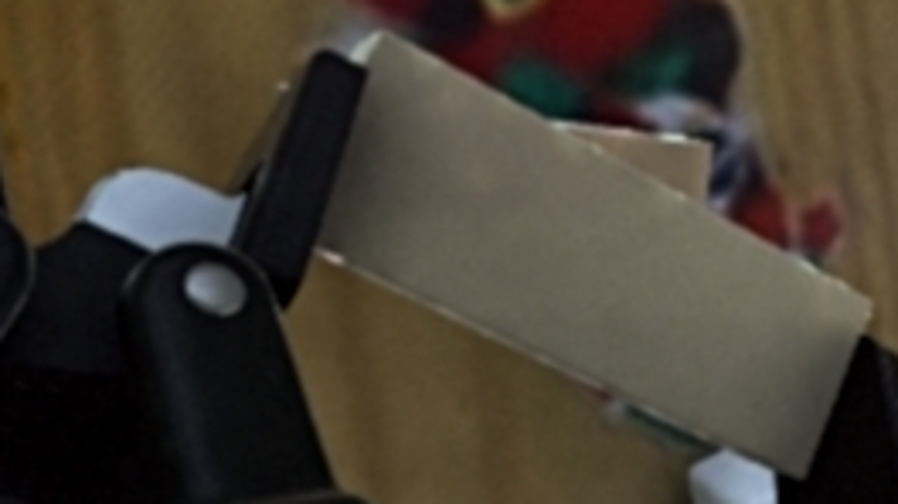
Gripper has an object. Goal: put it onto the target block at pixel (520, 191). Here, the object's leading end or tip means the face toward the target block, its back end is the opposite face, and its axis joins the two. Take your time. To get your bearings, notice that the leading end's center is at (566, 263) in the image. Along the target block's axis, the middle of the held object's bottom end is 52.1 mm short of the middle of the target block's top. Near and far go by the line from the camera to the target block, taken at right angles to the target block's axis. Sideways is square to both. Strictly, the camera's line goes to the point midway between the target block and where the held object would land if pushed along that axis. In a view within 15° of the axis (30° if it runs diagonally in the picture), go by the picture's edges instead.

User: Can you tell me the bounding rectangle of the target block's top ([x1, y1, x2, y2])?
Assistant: [286, 95, 716, 273]
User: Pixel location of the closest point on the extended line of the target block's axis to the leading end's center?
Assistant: (656, 242)
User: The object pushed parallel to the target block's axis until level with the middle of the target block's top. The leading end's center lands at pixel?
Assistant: (445, 205)
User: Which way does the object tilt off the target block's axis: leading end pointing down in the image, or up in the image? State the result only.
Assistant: Down
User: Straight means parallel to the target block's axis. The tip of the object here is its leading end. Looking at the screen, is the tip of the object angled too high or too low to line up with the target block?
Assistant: Too low
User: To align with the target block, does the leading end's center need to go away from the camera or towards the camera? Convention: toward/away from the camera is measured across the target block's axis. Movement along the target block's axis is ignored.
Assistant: Away
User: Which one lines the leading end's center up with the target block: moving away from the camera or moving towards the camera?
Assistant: Away
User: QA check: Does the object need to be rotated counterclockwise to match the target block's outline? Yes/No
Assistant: Yes
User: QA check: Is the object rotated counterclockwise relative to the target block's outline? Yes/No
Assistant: No
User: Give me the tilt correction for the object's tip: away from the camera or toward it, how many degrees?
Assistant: Toward the camera, 6°
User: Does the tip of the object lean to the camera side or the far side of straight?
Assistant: It leans to the far side, by 6°.
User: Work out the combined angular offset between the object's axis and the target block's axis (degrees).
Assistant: 9
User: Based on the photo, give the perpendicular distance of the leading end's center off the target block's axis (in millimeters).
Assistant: 13.4
